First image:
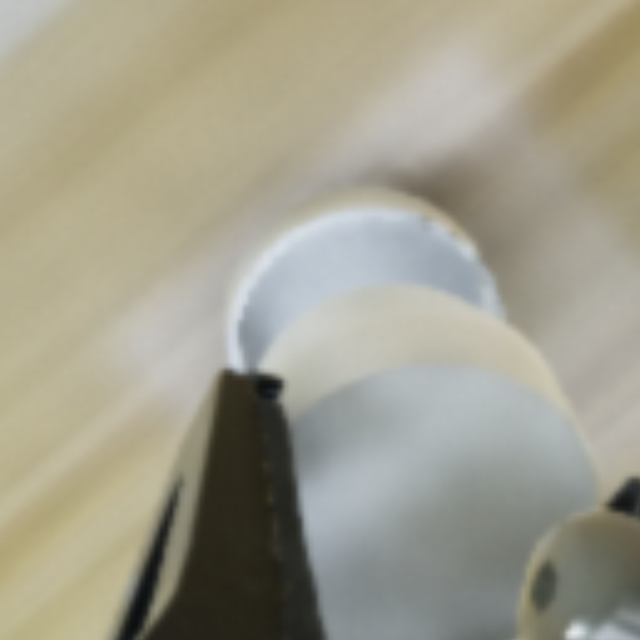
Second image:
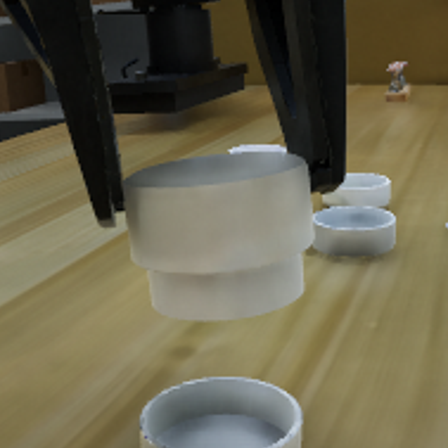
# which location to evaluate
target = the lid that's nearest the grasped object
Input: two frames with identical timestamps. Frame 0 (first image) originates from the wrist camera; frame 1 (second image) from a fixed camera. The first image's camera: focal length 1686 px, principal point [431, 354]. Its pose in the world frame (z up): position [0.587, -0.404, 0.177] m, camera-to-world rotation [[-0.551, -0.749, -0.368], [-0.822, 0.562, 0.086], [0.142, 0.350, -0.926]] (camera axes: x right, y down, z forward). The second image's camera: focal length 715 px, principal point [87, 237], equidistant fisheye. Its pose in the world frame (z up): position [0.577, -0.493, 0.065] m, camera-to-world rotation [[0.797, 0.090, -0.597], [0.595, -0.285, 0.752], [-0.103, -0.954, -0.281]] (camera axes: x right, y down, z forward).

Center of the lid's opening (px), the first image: [368, 342]
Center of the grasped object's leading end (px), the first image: [386, 410]
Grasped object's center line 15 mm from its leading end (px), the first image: [408, 479]
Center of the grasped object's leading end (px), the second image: [227, 293]
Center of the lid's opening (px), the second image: [220, 414]
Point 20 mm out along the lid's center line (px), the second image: [217, 326]
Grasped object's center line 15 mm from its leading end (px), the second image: [219, 215]
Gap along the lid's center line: 27.6 mm
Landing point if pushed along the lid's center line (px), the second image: [231, 418]
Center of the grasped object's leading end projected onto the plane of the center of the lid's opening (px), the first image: [359, 322]

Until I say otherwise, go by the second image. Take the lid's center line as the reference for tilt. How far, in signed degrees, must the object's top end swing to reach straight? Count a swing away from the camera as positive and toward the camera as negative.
-3.2°

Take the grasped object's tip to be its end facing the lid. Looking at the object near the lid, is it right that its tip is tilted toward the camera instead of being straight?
Yes

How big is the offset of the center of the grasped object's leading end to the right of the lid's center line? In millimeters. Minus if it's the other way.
2.1

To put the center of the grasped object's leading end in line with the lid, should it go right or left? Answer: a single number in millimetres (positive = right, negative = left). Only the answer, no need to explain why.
-2.1

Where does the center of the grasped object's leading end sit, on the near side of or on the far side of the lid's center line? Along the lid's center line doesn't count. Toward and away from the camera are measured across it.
Near side

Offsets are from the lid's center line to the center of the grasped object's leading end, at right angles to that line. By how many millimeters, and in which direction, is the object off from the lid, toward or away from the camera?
1.8 mm toward the camera

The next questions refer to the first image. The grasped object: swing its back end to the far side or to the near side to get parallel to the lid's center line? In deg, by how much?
4.7° to the near side

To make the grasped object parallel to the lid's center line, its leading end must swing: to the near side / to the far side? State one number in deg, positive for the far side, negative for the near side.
4.7

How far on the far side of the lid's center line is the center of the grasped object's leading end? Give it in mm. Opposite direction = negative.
-2.7

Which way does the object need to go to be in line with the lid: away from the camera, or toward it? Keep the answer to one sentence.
It needs to go away from the camera.

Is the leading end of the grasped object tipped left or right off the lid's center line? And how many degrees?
0.2° left
